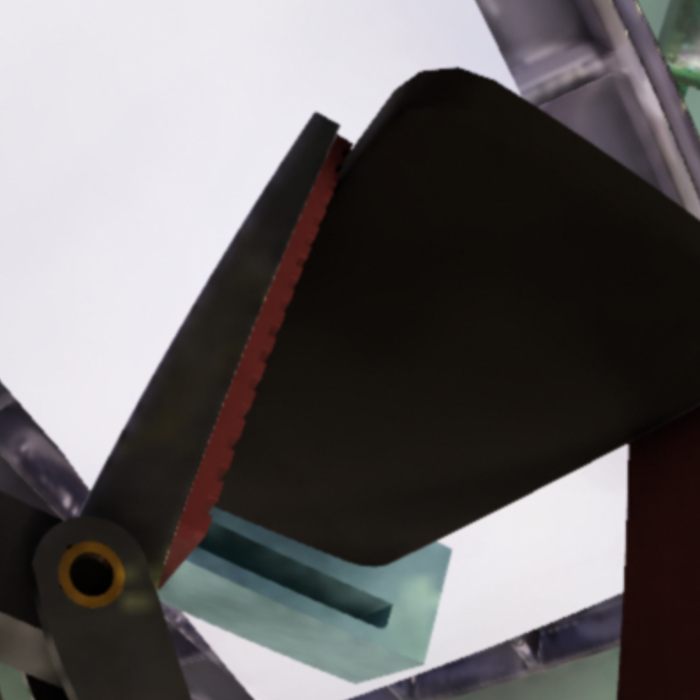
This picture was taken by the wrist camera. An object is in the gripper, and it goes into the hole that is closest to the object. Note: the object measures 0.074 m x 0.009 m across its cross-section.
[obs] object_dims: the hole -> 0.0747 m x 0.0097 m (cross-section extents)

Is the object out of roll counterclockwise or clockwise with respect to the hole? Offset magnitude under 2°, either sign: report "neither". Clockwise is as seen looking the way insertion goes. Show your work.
Across its leading end, its midline runs from (164, 471) to (363, 555)
Matched to the hole, that would run from (166, 466) to (361, 560)
So it's rolled about 3° counterclockwise
Final answer: counterclockwise
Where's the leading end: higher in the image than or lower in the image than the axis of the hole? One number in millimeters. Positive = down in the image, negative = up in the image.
-10.3
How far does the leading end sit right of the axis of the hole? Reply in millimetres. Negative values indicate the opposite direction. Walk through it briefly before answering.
Leading end at (266, 515), hole at (286, 572)
Gap along the axis ≈ 18.2 mm
Pushed straight in, it lands at (247, 532)
Its miss has a component of 42.8 px left
Scale that way ≈ 3.08 px/mm
Offset = 42.8 / 3.08 = 13.9 mm
Final answer: -13.9
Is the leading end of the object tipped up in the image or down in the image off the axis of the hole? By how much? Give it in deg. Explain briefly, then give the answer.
Leading end at (266, 515)
50 mm back along its center line: (335, 458)
If it were straight, that would be at (335, 453)
The difference has a component of 5.0 px down in the image
At about 3.84 px/mm, that's 5.0 / 3.84 = 1.3 mm
Its back end leans asin(1.3 / 50) = 1° that way, so its leading end points up in the image
Final answer: up, 1°
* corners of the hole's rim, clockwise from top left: (183, 507), (392, 604), (385, 631), (171, 534)
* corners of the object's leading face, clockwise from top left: (169, 458), (366, 542), (359, 568), (159, 485)
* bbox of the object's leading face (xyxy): [159, 458, 366, 568]
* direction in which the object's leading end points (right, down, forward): [-0.50, 0.38, 0.78]
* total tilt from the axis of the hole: 1°
